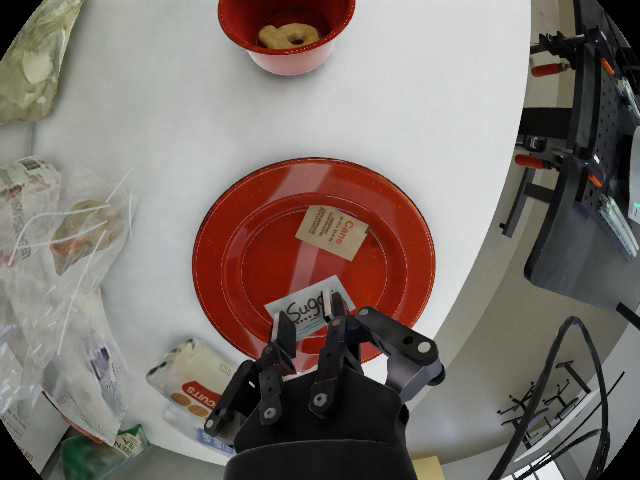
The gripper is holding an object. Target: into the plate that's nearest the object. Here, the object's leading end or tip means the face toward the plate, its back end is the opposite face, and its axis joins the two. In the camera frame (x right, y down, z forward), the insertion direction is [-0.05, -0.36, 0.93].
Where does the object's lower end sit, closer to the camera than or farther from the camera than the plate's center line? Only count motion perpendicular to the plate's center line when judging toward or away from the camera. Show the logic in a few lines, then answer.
Leading end at (310, 309), plate at (309, 290)
Gap along the axis ≈ 53.4 mm
Pushed straight in, it lands at (309, 277)
Its miss has a component of 13.3 px closer to the camera
Scale that way ≈ 0.86 px/mm
Offset = 13.3 / 0.86 = 15.5 mm
=> closer
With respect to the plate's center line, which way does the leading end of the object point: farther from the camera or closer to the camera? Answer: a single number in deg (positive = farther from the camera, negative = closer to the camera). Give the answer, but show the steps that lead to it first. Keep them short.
Leading end at (310, 309)
10 mm back along its center line: (309, 316)
If it were straight, that would be at (310, 317)
The difference has a component of 1.4 px closer to the camera
At about 1.02 px/mm, that's 1.4 / 1.02 = 1.4 mm
Its back end leans asin(1.4 / 10) = 8° that way, so its leading end points farther from the camera
=> 8
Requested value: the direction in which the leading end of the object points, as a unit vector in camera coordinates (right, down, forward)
[0.03, -0.23, 0.97]
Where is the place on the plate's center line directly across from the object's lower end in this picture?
(310, 324)
